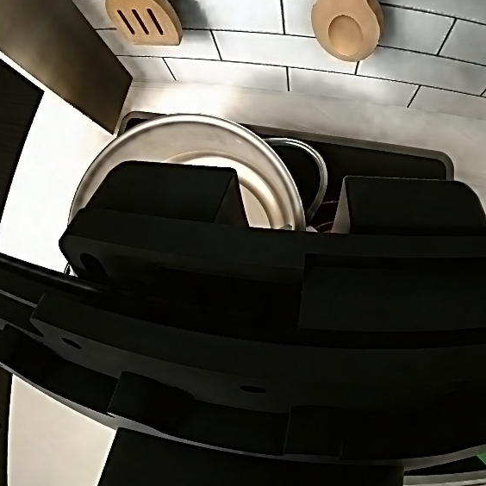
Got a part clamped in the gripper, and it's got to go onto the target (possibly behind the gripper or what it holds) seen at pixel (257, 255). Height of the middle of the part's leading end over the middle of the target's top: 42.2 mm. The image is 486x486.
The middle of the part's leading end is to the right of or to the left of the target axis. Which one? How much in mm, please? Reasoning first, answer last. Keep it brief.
Leading end at [202, 241], target at [257, 255]
Gap along the axis ≈ 42.2 mm
Pushed straight on, it lands at [217, 246]
Its miss has a component of 39.3 px left
Scale that way ≈ 1.39 px/mm
Offset = 39.3 / 1.39 = 28.3 mm
Final answer: 28.3 mm left
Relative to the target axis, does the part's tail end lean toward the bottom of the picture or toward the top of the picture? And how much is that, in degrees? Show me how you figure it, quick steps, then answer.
Leading end at [202, 241]
10 mm back along its center line: [197, 240]
If it were straight, that would be at [197, 240]
The difference has a component of 0.3 px toward the bottom of the picture
At about 1.71 px/mm, that's 0.3 / 1.71 = 0.2 mm
Its tail end leans asin(0.2 / 10) = 1° that way, so its leading end points toward the top of the picture
Final answer: 1 degree down
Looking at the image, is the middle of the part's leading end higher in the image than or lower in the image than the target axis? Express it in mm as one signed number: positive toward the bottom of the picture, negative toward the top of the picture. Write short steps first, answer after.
Leading end at [202, 241], target at [257, 255]
Gap along the axis ≈ 42.2 mm
Pushed straight on, it lands at [217, 246]
Its miss has a component of 9.2 px toward the top of the picture
Scale that way ≈ 1.39 px/mm
Offset = 9.2 / 1.39 = 6.6 mm
Final answer: -6.6
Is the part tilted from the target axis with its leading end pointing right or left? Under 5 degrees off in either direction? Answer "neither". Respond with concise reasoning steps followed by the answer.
Leading end at [202, 241]
10 mm back along its center line: [197, 240]
If it were straight, that would be at [197, 240]
The difference has a component of 0.0 px left
At about 1.67 px/mm, that's 0.0 / 1.67 = 0.0 mm
Its tail end leans asin(0.0 / 10) = 0° that way
Final answer: neither
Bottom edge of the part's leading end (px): [201, 322]
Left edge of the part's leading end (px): [128, 240]
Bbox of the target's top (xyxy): [74, 116, 446, 401]
